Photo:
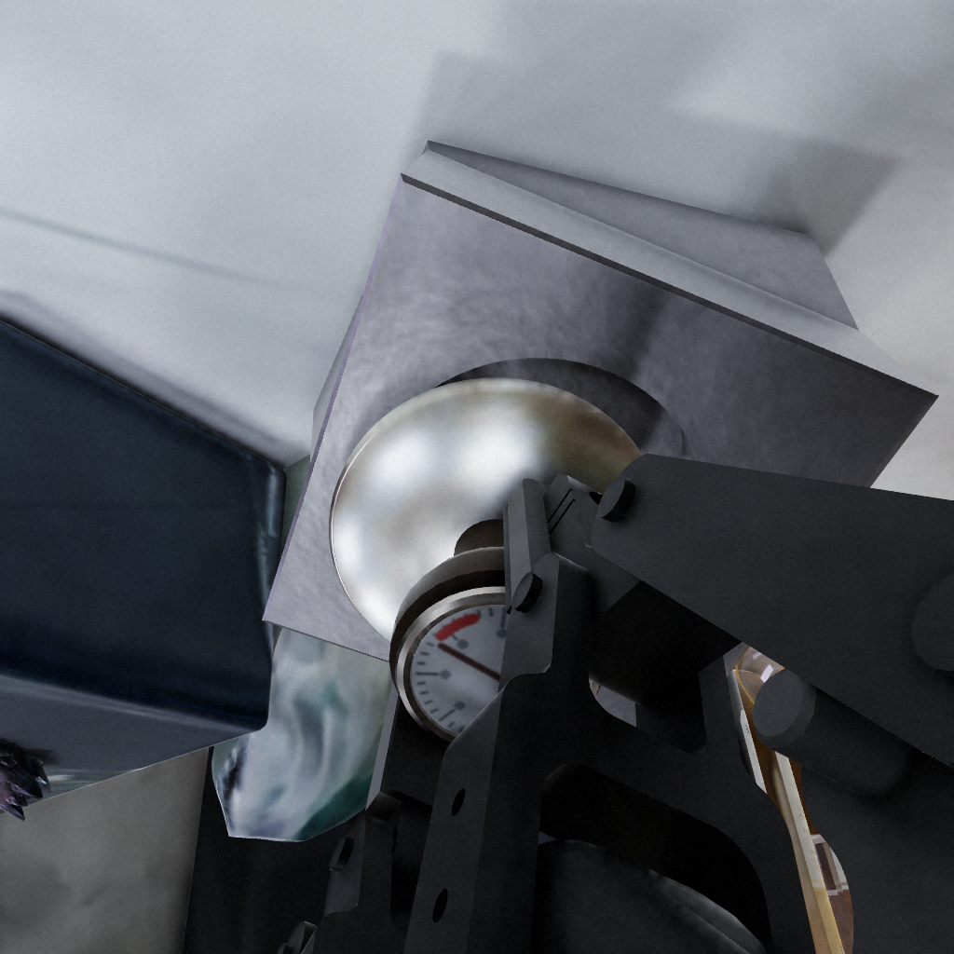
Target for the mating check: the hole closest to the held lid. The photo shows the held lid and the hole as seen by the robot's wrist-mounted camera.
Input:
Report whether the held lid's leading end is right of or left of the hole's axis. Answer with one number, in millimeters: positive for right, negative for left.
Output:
-8.5
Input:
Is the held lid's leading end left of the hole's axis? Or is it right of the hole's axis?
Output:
Left
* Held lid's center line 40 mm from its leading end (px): (497, 648)
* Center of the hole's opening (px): (534, 516)
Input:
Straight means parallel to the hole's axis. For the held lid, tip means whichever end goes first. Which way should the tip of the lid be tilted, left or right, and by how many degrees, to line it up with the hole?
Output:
Right, 3 degrees
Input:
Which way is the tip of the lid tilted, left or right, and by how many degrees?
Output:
Left, 3 degrees
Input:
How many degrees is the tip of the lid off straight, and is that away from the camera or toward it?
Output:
5°, away from the camera
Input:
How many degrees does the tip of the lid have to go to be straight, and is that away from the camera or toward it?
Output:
5°, toward the camera
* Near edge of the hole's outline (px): (542, 357)
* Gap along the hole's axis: 9.3 mm
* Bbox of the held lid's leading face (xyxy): [330, 378, 661, 669]
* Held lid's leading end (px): (495, 537)
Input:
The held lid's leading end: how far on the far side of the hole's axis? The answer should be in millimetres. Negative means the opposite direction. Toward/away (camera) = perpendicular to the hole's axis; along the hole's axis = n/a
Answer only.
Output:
0.1
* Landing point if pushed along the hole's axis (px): (497, 514)
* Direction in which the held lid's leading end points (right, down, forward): [0.02, -0.40, 0.91]
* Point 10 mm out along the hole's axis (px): (534, 540)
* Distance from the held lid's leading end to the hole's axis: 8.5 mm
